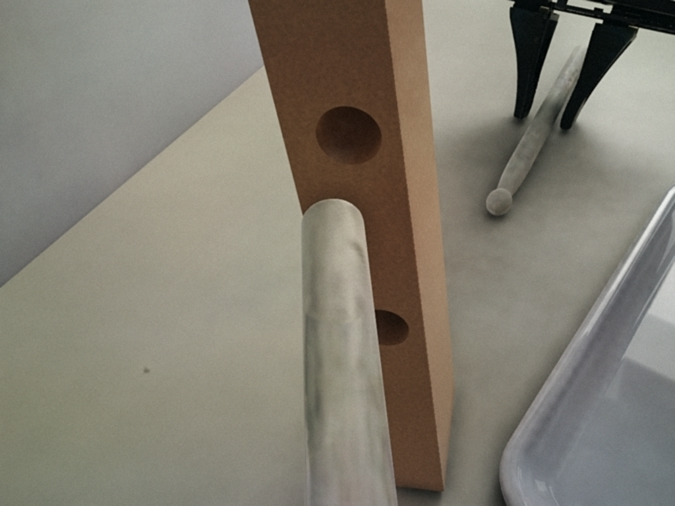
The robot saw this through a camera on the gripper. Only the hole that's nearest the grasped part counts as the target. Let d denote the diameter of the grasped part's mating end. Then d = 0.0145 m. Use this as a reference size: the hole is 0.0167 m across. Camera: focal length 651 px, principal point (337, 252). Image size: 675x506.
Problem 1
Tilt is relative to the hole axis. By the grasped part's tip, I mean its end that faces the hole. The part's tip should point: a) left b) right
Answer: b
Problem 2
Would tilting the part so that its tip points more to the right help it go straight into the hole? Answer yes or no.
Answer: yes
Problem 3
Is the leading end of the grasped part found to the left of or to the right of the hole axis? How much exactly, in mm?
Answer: right, 3 mm
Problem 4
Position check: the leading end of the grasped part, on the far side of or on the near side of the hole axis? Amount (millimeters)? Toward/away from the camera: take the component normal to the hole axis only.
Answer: far side, 9 mm
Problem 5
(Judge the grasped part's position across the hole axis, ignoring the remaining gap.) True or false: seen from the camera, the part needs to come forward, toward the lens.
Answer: True
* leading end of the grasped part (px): (332, 218)
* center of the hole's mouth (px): (348, 136)
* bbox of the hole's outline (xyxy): [315, 106, 381, 164]
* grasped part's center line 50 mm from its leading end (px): (343, 402)
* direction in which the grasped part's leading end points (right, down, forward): [-0.05, -0.69, 0.72]
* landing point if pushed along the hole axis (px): (350, 167)
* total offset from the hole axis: 9 mm
